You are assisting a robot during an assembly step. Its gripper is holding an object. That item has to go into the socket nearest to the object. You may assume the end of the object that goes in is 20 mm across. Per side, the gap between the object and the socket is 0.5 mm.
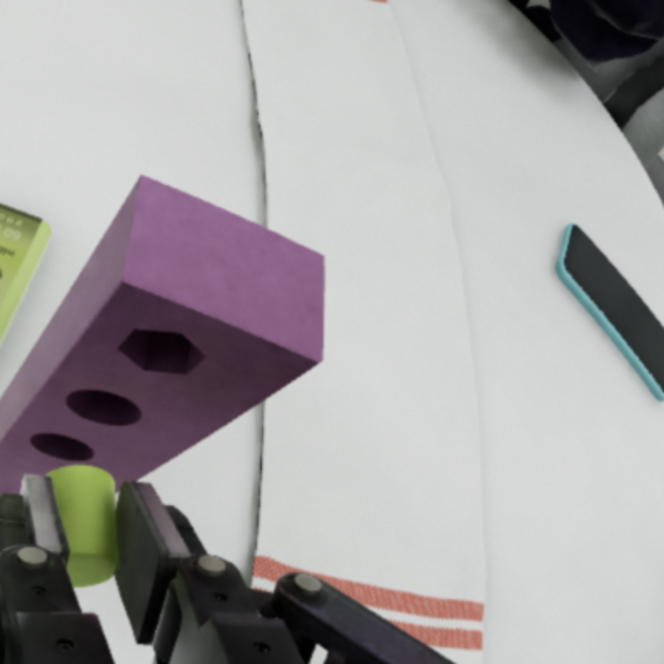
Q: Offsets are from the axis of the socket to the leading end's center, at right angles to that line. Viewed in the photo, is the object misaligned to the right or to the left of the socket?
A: Left
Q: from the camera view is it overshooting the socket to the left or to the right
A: to the left
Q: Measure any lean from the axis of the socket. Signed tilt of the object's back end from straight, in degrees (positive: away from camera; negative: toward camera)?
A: -15.2°
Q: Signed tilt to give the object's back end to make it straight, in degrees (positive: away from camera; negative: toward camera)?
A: +15.2°
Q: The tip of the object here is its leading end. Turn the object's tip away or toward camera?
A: toward
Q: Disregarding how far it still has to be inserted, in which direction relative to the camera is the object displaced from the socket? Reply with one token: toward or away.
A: toward
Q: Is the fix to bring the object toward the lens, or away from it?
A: Away from the lens, 3.5 mm.
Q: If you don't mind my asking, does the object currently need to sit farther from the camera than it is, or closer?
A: farther
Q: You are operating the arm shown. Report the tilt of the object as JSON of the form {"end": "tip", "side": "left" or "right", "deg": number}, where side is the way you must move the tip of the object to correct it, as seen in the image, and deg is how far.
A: {"end": "tip", "side": "right", "deg": 15.0}
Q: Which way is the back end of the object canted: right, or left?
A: It's canted right.
